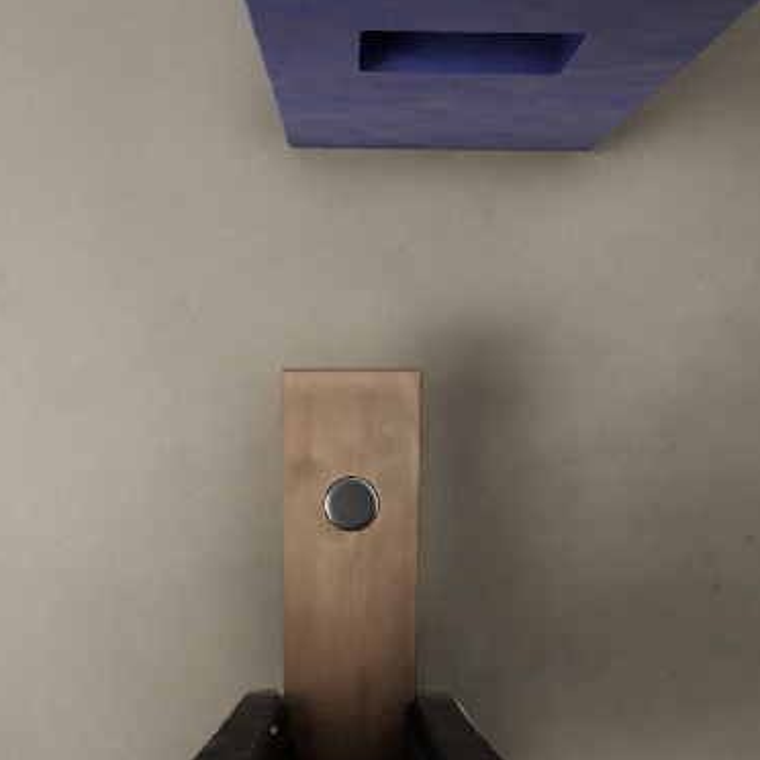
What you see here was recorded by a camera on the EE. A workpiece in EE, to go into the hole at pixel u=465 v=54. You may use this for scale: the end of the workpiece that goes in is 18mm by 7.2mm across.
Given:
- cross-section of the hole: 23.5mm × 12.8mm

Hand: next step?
Tilt the workpiece's back end 2.6° further from the camera, pivoting on its leading end. Roll it 2.3° anticlockwise, as seen from its back end. Move the workpiece 12.6 mm to the right and 7.3 mm nearer to the camera. Then push it straight in.
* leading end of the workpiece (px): (350, 369)
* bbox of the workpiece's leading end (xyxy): [280, 368, 423, 370]
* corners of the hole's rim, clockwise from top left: (359, 30), (587, 33), (558, 74), (358, 72)
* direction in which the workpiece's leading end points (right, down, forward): [0.00, -0.98, -0.18]
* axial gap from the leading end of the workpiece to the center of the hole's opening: 34.3 mm
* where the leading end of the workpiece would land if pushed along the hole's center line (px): (355, 76)
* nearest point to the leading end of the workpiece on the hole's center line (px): (452, 372)
